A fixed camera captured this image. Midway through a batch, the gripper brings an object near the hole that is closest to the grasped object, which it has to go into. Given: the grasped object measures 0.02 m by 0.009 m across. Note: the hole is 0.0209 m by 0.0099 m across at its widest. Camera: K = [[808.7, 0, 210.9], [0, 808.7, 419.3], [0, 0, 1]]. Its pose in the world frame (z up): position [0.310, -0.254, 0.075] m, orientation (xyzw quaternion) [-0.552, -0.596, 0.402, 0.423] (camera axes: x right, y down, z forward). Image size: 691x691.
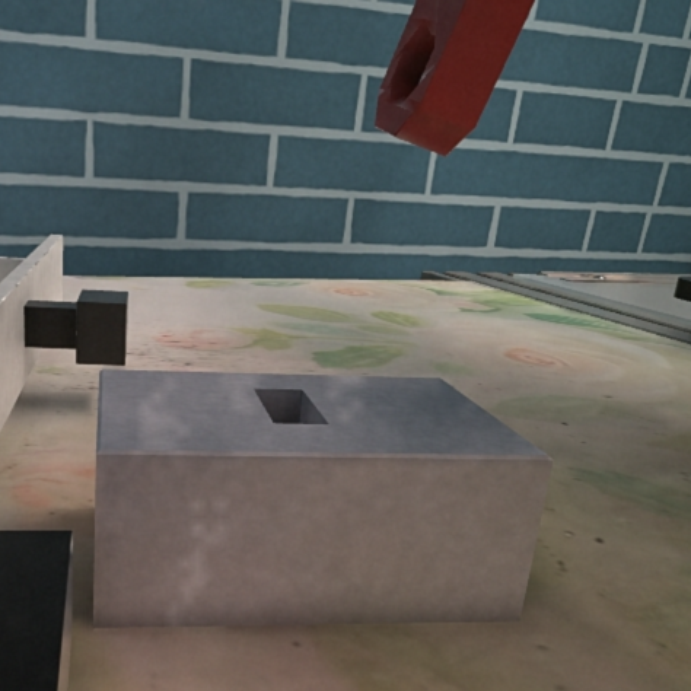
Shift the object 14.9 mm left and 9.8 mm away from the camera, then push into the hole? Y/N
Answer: No. Swing the object's rear end 17° left and 4° away from the camera, pivoting on its lower end. Then make that move, and slide it straight in.

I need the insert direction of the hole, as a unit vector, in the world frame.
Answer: [0.00, 0.00, -1.00]

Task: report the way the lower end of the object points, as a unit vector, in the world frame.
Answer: [-0.10, -0.28, -0.95]

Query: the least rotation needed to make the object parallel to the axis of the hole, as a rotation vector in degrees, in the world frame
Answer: [17, -6, 0]

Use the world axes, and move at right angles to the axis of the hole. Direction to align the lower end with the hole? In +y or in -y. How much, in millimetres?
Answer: -y, 13.4 mm

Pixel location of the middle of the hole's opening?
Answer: (289, 405)

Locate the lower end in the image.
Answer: (409, 141)

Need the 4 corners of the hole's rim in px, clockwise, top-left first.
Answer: (253, 388), (302, 389), (329, 424), (273, 423)

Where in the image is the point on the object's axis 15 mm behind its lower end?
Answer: (454, 38)

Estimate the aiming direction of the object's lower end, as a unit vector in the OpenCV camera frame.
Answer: [-0.34, 0.85, 0.41]

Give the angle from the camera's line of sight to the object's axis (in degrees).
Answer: 88°

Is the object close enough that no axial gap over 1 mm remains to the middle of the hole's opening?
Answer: no

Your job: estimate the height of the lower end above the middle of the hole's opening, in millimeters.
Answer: 46.8 mm

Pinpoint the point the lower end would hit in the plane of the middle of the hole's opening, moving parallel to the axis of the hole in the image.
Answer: (371, 431)

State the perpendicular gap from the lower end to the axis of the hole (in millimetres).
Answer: 17.8 mm
